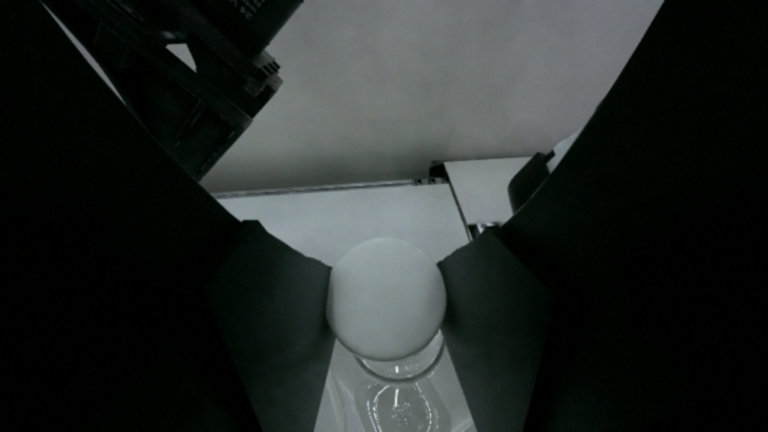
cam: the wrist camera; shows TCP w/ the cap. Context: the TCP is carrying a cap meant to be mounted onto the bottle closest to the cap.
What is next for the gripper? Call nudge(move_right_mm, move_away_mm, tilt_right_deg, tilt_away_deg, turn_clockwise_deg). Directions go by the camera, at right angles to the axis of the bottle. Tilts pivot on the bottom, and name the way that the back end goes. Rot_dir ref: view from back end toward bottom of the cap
nudge(3.5, -0.1, -1, 12, 0)
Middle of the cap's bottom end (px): x=385, y=300
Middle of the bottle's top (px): x=396, y=313
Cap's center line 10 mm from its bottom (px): x=384, y=292
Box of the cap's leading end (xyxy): [330, 250, 441, 365]
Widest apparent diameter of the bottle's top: 92 px
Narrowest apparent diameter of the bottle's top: 90 px
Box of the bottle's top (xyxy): [350, 273, 442, 365]
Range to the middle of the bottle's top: 10.3 cm
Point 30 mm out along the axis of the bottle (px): x=393, y=269
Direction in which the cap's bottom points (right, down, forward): [0.02, 0.55, 0.83]
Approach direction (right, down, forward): [0.06, 0.71, 0.70]
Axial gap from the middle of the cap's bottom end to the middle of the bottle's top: 11 mm
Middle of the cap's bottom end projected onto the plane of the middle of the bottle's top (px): x=387, y=314
